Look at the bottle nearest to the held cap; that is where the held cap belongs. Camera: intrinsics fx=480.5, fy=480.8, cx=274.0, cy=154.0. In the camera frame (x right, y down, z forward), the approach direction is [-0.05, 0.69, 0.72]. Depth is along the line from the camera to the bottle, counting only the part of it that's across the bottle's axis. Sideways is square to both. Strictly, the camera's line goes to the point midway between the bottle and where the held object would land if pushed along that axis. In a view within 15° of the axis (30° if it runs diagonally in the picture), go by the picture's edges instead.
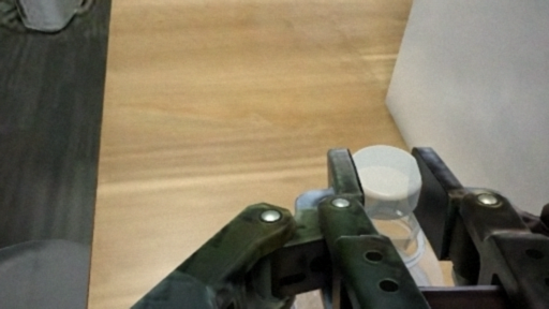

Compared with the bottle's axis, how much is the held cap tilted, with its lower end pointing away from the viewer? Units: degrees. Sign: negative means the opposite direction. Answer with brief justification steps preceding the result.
If it were straight, the held cap would be seen about 42° from end-on
It's seen about 43° from end-on
Its top leans 43 - 42 = 1° away from the viewer, so its lower end points toward the viewer
Answer: -1
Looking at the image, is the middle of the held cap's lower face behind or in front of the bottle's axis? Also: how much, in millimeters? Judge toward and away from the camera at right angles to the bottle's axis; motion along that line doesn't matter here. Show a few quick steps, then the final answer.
Lower end at [381, 191], bottle at [394, 218]
Gap along the axis ≈ 17.3 mm
Pushed straight on, it lands at [371, 221]
Its miss has a component of 11.4 px toward the viewer
Scale that way ≈ 2.09 px/mm
Offset = 11.4 / 2.09 = 5.5 mm
Answer: in front, 5.5 mm
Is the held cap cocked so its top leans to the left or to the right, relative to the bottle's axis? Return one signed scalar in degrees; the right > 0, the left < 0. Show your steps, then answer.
Lower end at [381, 191]
10 mm back along its center line: [384, 171]
If it were straight, that would be at [387, 172]
The difference has a component of 3.3 px to the left
At about 3.1 px/mm, that's 3.3 / 3.1 = 1.1 mm
Its top leans asin(1.1 / 10) = 6° that way, so its lower end points to the right
Answer: -6
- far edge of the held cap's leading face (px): [390, 167]
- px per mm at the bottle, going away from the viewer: 2.1
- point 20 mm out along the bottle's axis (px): [408, 183]
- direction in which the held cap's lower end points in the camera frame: [0.04, 0.73, 0.68]
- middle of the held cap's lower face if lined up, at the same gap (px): [406, 188]
